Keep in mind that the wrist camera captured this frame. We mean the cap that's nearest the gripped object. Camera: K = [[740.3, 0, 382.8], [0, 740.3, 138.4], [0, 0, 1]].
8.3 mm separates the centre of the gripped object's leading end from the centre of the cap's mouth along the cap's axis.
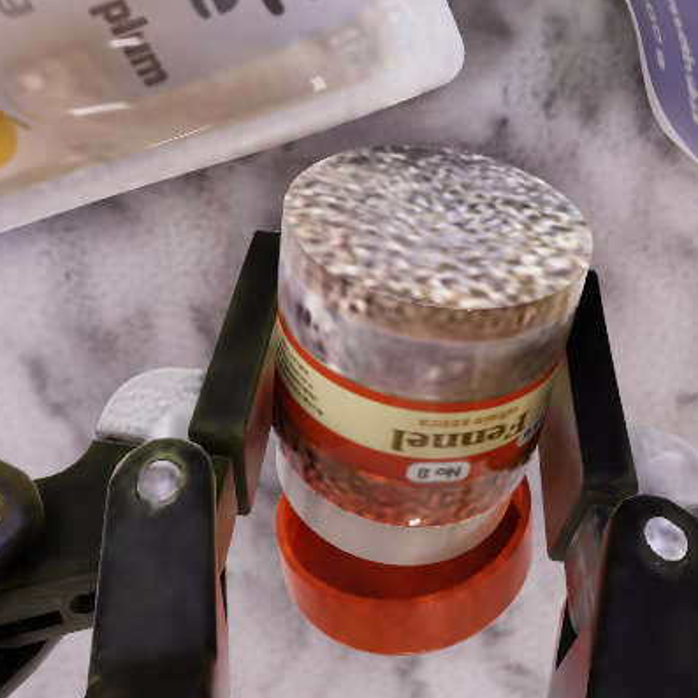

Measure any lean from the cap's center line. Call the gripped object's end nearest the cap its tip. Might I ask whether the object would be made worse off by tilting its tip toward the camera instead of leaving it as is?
No
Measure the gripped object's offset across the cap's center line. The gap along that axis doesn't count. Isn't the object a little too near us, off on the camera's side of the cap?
No
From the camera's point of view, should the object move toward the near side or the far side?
Toward the near side.
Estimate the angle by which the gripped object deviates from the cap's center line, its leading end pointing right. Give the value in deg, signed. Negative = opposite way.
-12.6
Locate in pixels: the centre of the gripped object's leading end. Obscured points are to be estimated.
(395, 452)
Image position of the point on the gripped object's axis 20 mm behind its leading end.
(410, 362)
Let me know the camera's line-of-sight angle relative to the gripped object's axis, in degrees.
42.2
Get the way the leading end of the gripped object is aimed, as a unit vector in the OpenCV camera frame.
[-0.12, 0.90, 0.43]
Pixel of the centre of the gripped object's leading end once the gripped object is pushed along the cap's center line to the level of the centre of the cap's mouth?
(400, 493)
